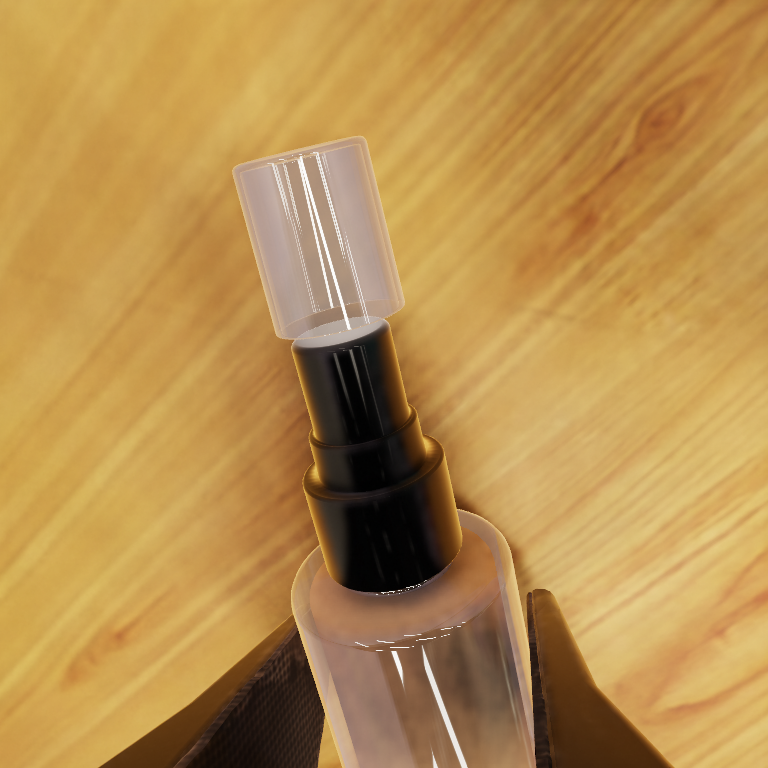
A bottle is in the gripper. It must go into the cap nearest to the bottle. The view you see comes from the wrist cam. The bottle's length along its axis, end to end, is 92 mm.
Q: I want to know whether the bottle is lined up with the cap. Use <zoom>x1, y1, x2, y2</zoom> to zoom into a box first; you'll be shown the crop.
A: <zoom>40, 220, 480, 660</zoom>
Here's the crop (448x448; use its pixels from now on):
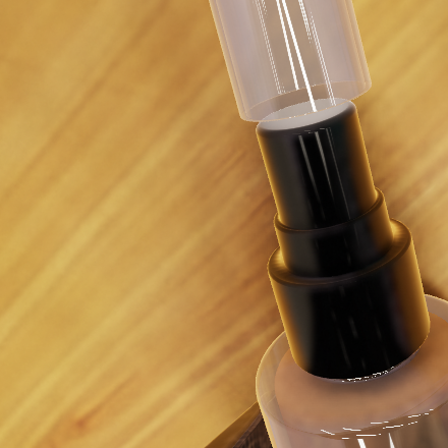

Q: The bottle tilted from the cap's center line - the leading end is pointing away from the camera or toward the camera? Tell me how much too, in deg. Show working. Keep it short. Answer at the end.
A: Leading end at [304, 113]
50 mm back along its center line: [376, 398]
If it were straight, that would be at [379, 404]
The difference has a component of 6.3 px away from the camera
At about 3.69 px/mm, that's 6.3 / 3.69 = 1.7 mm
Its back end leans asin(1.7 / 50) = 2° that way, so its leading end points toward the camera
=> toward, 2 deg

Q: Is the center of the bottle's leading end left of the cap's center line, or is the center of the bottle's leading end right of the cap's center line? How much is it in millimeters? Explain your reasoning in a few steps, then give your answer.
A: Leading end at [304, 113], cap at [306, 99]
Gap along the axis ≈ 1.4 mm
Pushed straight in, it lands at [302, 103]
Its miss has a component of 4.8 px left
Scale that way ≈ 7.0 px/mm
Offset = 4.8 / 7.0 = 0.7 mm
=> left, 0.7 mm

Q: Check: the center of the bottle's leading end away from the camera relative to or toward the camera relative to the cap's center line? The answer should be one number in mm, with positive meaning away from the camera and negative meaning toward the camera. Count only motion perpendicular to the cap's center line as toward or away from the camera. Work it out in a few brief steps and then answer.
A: Leading end at [304, 113], cap at [306, 99]
Gap along the axis ≈ 1.4 mm
Pushed straight in, it lands at [302, 103]
Its miss has a component of 2.7 px toward the camera
Scale that way ≈ 1.43 px/mm
Offset = 2.7 / 1.43 = 1.9 mm
=> -1.9

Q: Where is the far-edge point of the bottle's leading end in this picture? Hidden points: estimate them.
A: [301, 101]

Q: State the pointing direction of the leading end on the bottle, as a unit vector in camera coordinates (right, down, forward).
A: [-0.22, -0.92, -0.33]
